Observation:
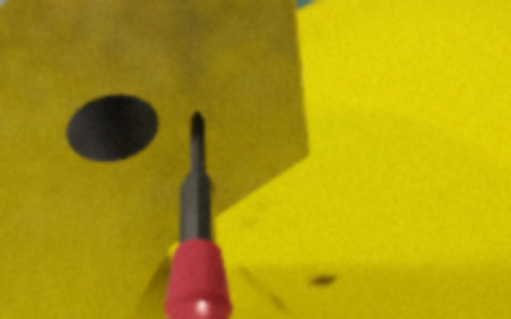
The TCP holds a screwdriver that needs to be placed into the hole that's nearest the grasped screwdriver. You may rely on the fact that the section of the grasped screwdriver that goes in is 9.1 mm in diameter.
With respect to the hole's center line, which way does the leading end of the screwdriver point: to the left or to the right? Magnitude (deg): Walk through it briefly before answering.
Leading end at (197, 110)
20 mm back along its center line: (198, 254)
If it were straight, that would be at (234, 249)
The difference has a component of 36.7 px to the left
At about 9.74 px/mm, that's 36.7 / 9.74 = 3.8 mm
Its tail end leans asin(3.8 / 20) = 11° that way, so its leading end points to the right
Final answer: Right, 11°
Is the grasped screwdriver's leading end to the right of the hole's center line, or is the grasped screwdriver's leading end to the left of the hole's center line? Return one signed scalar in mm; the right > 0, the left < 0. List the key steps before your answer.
Leading end at (197, 110), hole at (112, 129)
Gap along the axis ≈ 2.0 mm
Pushed straight in, it lands at (193, 97)
Its miss has a component of 86.2 px to the right
Scale that way ≈ 8.95 px/mm
Offset = 86.2 / 8.95 = 9.6 mm
Final answer: 9.6
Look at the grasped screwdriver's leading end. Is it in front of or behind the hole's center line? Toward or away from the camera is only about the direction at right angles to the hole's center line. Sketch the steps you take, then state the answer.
Leading end at (197, 110), hole at (112, 129)
Gap along the axis ≈ 2.0 mm
Pushed straight in, it lands at (193, 97)
Its miss has a component of 11.1 px toward the viewer
Scale that way ≈ 6.33 px/mm
Offset = 11.1 / 6.33 = 1.8 mm
Final answer: In front
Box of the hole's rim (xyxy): [66, 94, 159, 162]
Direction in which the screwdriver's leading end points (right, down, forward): [0.00, -0.86, 0.51]
